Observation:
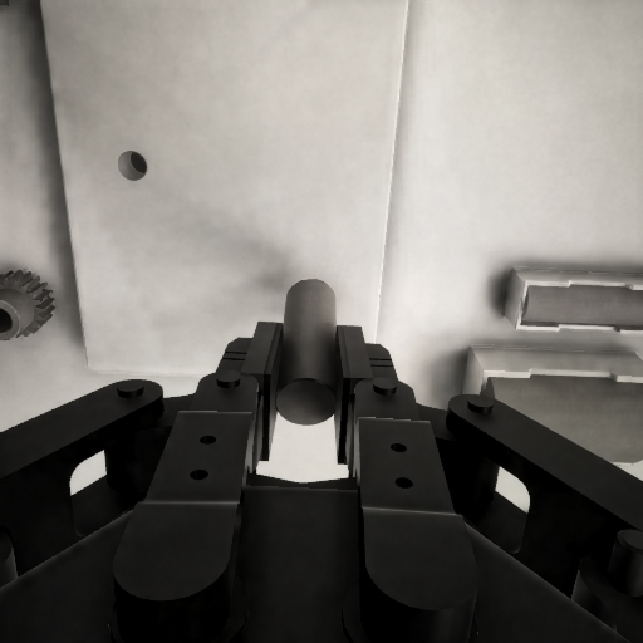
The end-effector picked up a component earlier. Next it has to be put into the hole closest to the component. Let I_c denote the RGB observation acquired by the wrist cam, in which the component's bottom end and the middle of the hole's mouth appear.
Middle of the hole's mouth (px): [310, 301]
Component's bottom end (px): [311, 299]
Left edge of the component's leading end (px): [286, 299]
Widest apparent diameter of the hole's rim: 48 px
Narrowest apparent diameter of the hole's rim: 44 px
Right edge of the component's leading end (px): [336, 300]
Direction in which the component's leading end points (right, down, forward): [0.01, -0.56, 0.83]
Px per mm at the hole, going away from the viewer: 2.7
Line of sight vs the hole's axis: 22°
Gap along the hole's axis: 14.0 mm
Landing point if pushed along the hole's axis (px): [311, 285]
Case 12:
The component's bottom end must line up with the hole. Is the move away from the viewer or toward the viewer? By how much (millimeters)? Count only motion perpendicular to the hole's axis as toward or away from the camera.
Away, 6.1 mm
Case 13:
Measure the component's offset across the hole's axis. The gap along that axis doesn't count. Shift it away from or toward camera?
Away
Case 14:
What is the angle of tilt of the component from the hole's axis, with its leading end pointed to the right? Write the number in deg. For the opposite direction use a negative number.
1
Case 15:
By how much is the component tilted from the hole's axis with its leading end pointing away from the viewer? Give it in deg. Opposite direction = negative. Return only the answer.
-11
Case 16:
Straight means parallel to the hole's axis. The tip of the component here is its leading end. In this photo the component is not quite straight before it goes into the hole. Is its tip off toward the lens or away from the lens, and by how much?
Toward the lens, 11°
